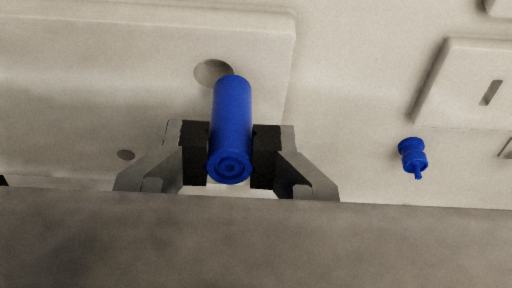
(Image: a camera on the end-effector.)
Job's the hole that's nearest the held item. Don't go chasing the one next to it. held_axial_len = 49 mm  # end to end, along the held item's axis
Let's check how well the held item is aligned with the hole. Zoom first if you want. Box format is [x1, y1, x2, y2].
[130, 0, 380, 250]
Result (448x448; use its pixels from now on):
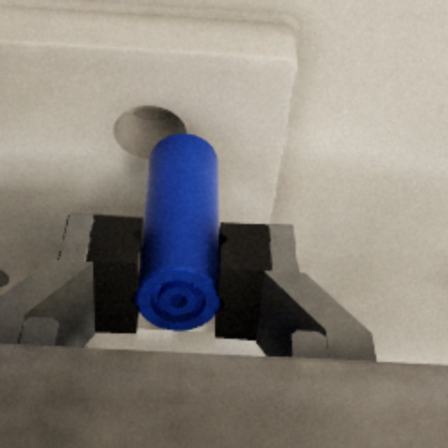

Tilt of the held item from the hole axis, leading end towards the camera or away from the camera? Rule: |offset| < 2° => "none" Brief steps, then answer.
Leading end at x=183, y=162
30 mm back along its center line: x=180, y=240
If it were straight, that would be at x=179, y=263
The difference has a component of 20.7 px towards the camera
At about 3.02 px/mm, that's 20.7 / 3.02 = 6.9 mm
Its back end leans asin(6.9 / 30) = 13° that way, so its leading end points away from the camera
So: Away

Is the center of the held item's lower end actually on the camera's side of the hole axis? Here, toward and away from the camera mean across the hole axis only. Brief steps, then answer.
Leading end at x=183, y=162, hole at x=150, y=133
Gap along the axis ≈ 4.8 mm
Pushed straight in, it lands at x=184, y=147
Its miss has a component of 11.5 px away from the camera
Scale that way ≈ 3.11 px/mm
Offset = 11.5 / 3.11 = 3.7 mm
So: No

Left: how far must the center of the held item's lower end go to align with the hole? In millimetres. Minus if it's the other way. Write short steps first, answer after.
Leading end at x=183, y=162, hole at x=150, y=133
Gap along the axis ≈ 4.8 mm
Pushed straight in, it lands at x=184, y=147
Its miss has a component of 35.0 px right
Scale that way ≈ 4.3 px/mm
Offset = 35.0 / 4.3 = 8.1 mm
So: 8.1
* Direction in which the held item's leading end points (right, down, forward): [-0.01, -0.62, 0.79]
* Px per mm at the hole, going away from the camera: 3.2
